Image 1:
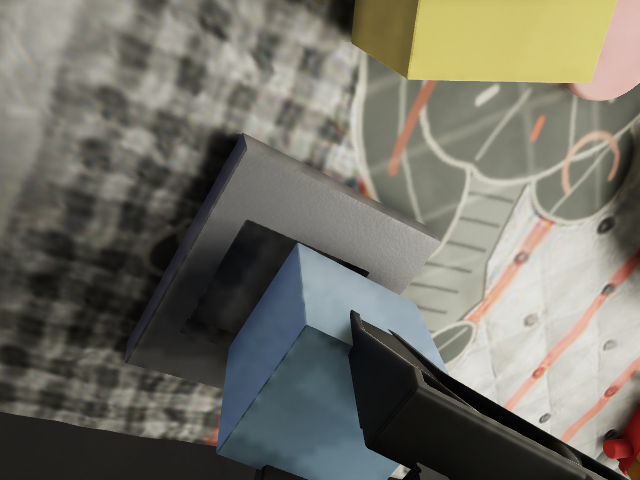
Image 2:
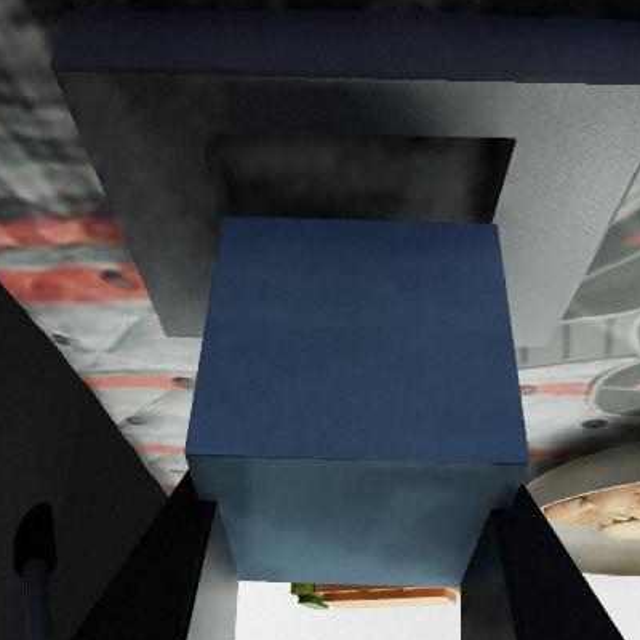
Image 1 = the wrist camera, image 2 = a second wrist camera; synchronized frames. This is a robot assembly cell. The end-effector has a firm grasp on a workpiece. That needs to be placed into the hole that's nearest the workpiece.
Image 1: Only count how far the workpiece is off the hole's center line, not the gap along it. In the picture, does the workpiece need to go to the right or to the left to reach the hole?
It needs to go to the left.
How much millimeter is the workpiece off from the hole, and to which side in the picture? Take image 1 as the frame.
15.9 mm to the right
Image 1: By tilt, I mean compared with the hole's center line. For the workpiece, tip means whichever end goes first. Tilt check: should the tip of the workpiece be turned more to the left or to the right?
left
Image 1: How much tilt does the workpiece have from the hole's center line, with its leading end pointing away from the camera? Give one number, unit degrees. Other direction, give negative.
7
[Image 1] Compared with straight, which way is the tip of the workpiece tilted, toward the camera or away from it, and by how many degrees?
Away from the camera, 7°
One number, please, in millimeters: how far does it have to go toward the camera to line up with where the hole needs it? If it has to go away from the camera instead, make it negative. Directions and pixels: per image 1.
+14.5 mm
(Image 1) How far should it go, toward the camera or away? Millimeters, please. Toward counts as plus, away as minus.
+14.5 mm
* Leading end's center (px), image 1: [322, 325]
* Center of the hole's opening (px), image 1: [276, 301]
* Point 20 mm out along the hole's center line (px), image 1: [283, 331]
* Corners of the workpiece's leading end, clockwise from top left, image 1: [297, 241], [416, 303], [343, 398], [228, 348]
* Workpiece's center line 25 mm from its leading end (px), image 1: [327, 361]
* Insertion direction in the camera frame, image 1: [-0.22, -0.49, 0.84]
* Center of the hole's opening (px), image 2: [354, 233]
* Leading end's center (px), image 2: [355, 310]
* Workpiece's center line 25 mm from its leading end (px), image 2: [354, 393]
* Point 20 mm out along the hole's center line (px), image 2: [352, 309]
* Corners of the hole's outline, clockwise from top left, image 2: [199, 130], [517, 138], [466, 307], [238, 301]
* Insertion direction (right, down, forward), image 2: [0.03, -0.91, 0.42]
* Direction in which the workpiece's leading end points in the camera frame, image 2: [0.03, -0.82, 0.57]
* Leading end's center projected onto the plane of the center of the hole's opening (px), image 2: [356, 285]
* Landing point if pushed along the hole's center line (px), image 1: [318, 315]
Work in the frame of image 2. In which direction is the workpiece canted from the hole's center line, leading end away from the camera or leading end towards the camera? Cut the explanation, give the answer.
Away
